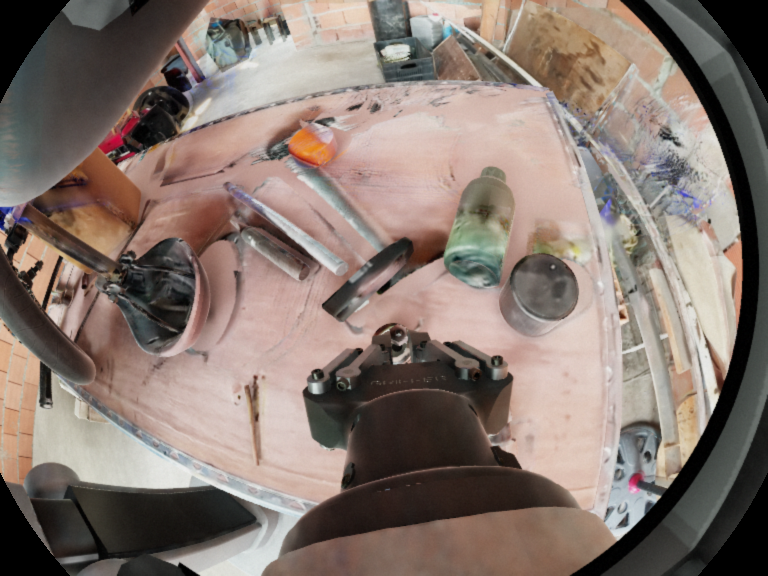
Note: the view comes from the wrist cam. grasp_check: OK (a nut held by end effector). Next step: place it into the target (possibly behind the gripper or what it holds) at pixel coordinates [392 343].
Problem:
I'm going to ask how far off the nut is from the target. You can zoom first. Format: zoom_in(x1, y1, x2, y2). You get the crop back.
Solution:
zoom_in(330, 300, 430, 400)
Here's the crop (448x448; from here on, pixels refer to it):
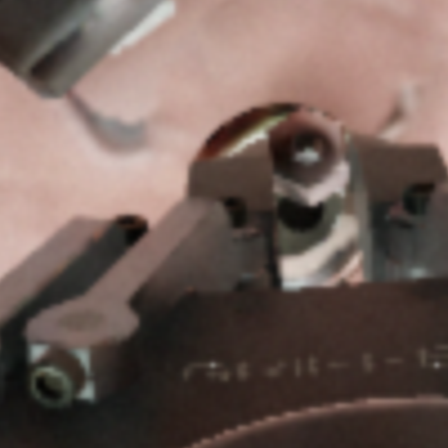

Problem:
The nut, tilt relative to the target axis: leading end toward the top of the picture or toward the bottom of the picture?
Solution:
down

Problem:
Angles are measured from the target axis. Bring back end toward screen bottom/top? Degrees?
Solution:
Toward screen bottom, 8°

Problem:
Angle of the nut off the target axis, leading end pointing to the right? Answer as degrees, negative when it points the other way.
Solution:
-6

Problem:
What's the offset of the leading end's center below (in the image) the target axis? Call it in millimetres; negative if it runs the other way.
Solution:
-1

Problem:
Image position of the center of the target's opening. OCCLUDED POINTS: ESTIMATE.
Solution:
(280, 194)

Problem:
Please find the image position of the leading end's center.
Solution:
(306, 167)

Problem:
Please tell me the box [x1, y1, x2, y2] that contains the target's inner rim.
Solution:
[215, 131, 345, 258]

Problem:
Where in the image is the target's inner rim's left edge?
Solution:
(215, 196)

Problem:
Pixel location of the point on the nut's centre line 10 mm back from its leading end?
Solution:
(306, 145)

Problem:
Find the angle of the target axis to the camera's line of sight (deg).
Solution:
14

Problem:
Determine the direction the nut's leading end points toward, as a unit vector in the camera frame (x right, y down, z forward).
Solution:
[0.04, 0.53, 0.85]

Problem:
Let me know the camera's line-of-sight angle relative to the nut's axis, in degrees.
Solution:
22

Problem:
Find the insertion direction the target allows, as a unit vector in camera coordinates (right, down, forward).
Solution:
[0.14, 0.39, 0.91]

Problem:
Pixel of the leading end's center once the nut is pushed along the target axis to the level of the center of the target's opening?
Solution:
(315, 189)
